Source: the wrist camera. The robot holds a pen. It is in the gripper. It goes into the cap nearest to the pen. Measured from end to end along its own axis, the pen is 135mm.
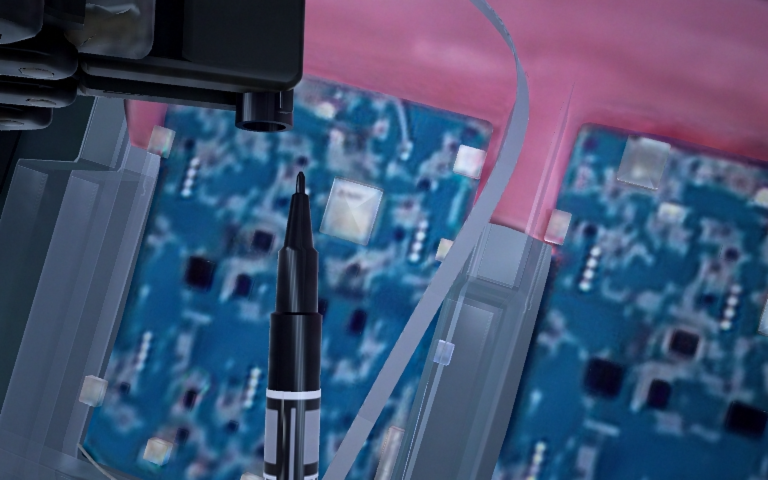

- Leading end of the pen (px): [301, 171]
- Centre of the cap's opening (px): [264, 126]
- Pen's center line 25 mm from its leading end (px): [296, 306]
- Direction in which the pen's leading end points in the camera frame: [0.03, -1.00, 0.07]
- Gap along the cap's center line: 0.88 cm
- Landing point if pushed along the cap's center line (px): [303, 124]
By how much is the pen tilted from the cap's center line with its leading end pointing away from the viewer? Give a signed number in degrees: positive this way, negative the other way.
0
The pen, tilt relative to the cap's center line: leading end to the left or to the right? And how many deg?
0°
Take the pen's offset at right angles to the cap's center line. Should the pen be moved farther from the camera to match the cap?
Yes
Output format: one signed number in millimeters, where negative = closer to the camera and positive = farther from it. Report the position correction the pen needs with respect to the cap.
3.3
